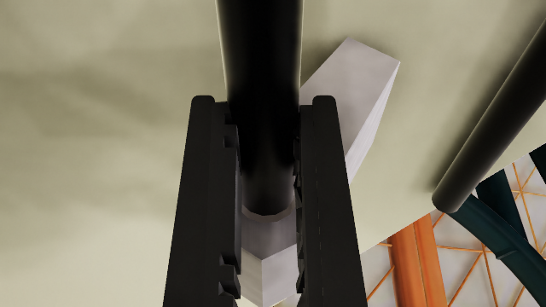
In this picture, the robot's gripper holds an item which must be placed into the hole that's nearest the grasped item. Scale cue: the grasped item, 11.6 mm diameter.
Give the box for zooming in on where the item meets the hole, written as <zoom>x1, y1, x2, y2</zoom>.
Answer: <zoom>180, 30, 400, 250</zoom>
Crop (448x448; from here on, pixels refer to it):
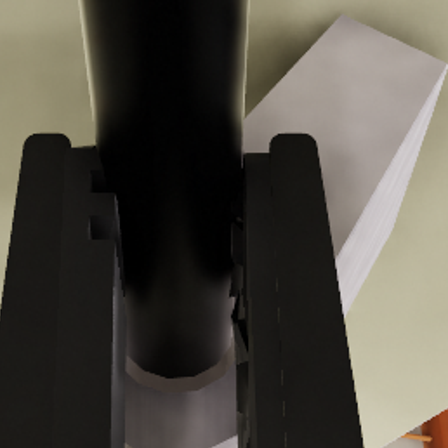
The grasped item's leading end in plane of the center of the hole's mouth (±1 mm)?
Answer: Yes
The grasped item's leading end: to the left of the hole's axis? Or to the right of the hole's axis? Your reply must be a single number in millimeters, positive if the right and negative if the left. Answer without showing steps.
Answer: 0.0
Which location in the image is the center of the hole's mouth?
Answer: (176,331)
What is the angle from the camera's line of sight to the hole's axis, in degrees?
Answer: 26.6
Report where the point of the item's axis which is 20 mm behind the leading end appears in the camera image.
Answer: (171,202)
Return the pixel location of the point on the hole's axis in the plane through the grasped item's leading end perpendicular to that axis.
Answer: (176,327)
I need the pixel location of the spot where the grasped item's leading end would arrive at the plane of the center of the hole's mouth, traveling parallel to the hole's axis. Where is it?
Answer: (176,332)
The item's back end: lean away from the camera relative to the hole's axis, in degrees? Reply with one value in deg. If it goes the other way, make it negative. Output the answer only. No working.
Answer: 5.5
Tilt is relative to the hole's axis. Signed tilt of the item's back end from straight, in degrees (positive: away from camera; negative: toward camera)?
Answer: +5.5°
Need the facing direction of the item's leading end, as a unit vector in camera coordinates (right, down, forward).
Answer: [0.01, 0.60, 0.80]
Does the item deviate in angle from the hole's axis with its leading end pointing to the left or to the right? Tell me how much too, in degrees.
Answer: 1.0° right
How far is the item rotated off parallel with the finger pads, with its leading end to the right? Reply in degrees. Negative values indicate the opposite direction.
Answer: 0.4
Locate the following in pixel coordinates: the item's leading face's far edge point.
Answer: (176,281)
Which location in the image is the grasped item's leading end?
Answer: (176,328)
